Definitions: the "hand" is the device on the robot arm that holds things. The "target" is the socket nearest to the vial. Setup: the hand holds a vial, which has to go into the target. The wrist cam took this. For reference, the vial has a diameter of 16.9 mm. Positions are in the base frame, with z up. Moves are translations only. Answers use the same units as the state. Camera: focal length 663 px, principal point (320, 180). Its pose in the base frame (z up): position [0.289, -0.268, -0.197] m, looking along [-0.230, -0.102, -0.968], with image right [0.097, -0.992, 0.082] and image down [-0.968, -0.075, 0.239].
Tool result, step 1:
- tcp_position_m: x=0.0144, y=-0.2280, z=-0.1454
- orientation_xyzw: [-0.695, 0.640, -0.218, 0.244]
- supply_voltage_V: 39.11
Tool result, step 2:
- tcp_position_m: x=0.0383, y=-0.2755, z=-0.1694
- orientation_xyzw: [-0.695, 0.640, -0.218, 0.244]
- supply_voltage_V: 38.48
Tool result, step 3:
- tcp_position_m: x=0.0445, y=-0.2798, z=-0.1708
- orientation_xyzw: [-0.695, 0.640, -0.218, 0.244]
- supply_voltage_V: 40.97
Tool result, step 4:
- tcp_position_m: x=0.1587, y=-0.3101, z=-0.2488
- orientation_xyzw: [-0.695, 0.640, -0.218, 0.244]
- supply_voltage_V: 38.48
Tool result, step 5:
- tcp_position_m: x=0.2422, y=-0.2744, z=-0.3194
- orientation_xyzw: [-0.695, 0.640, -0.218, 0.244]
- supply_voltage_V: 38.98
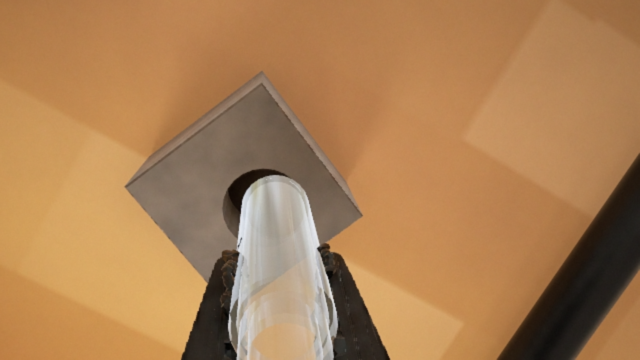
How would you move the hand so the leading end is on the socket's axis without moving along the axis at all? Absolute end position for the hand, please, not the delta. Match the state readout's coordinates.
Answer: x=0.2414, y=-0.2715, z=-0.3194
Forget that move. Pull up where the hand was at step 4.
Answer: x=0.1587, y=-0.3101, z=-0.2488
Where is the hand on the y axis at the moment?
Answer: -0.2744 m
